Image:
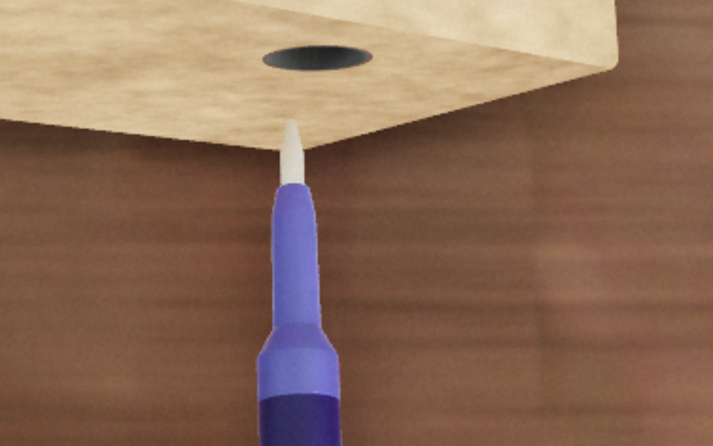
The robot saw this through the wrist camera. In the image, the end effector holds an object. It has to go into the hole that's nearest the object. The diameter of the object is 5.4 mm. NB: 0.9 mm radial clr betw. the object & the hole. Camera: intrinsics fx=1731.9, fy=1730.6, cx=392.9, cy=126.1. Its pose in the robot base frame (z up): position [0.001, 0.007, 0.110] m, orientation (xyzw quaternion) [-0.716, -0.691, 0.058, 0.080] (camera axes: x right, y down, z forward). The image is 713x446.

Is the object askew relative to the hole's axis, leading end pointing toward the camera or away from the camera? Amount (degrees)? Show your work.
If it were straight, the object would be seen about 78° from end-on
It's seen about 68° from end-on
Its tail end leans 78 - 68 = 10° toward the camera, so its leading end points away from the camera
Answer: Away, 10 deg
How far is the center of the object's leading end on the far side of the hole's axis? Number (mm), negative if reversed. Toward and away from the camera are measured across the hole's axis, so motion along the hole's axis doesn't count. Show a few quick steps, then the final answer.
Leading end at (290, 120), hole at (317, 58)
Gap along the axis ≈ 5.0 mm
Pushed straight in, it lands at (289, 50)
Its miss has a component of 9.0 px toward the camera
Scale that way ≈ 3.33 px/mm
Offset = 9.0 / 3.33 = 2.7 mm
Answer: -2.7
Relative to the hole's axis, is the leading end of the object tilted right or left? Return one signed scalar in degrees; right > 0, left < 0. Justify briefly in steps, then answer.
Leading end at (290, 120)
20 mm back along its center line: (298, 403)
If it were straight, that would be at (298, 410)
The difference has a component of 0.8 px right
At about 15.08 px/mm, that's 0.8 / 15.08 = 0.1 mm
Its tail end leans asin(0.1 / 20) = 0° that way
Answer: 0
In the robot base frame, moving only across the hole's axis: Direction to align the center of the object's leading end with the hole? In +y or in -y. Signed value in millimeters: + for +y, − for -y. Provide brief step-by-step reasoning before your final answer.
Move right ≈ 2.0 mm, along [0.00, 1.00, -0.02]
Move away from the camera ≈ 2.7 mm, along [0.00, -0.02, -1.00]
y: 2.0 × 1.0 + 2.7 × -0.02 = 1.9 mm
Answer: 1.9
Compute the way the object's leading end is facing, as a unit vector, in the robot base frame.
[-0.98, -0.01, -0.19]
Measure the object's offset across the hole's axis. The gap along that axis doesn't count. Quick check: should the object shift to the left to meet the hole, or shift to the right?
It should shift to the right.
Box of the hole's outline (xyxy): [267, 46, 367, 70]
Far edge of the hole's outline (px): (317, 70)
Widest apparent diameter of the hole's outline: 100 px
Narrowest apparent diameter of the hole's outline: 23 px
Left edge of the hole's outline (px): (267, 59)
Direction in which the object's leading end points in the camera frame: [-0.05, -0.93, 0.38]
